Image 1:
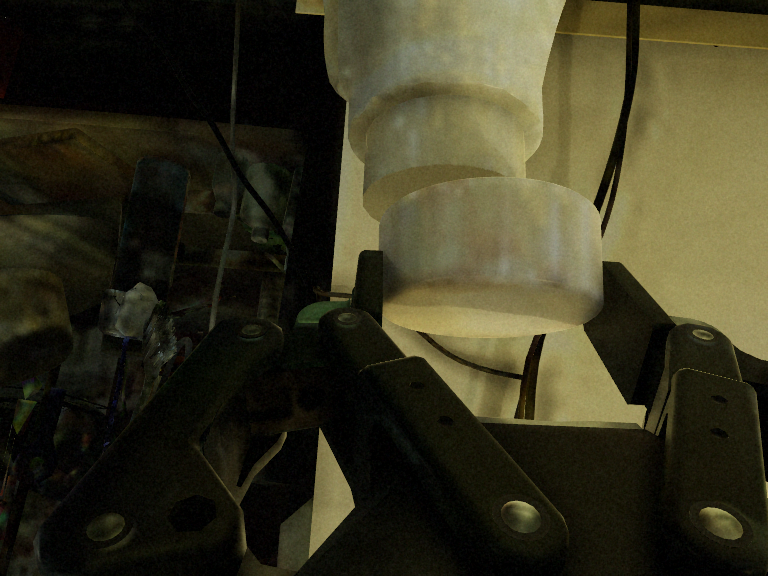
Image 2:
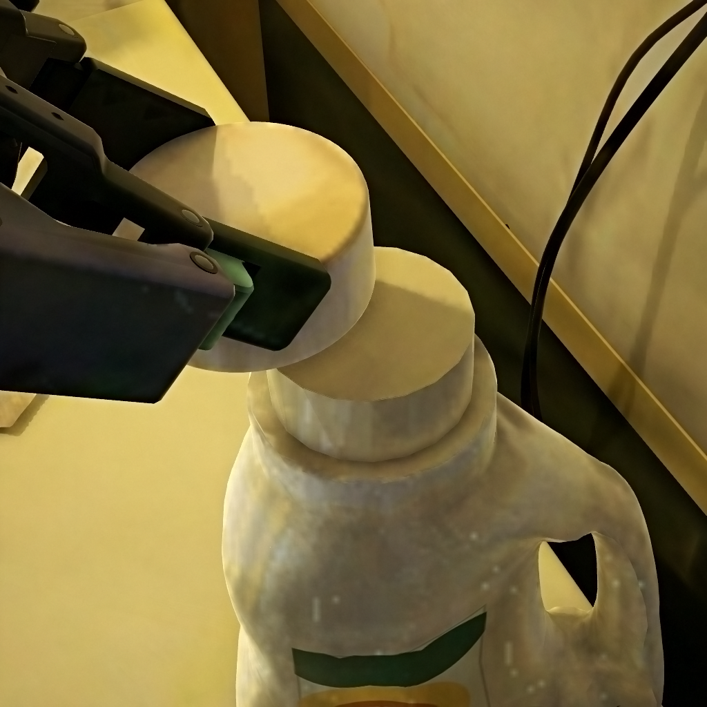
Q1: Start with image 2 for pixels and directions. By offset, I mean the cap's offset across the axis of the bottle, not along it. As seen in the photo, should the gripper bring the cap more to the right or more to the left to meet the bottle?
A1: It should bring it more to the right.

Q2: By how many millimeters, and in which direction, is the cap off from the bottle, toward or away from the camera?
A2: 1.3 mm toward the camera

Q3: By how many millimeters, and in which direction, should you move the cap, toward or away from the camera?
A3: 1.3 mm away from the camera

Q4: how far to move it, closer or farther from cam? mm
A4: farther, 1.3 mm
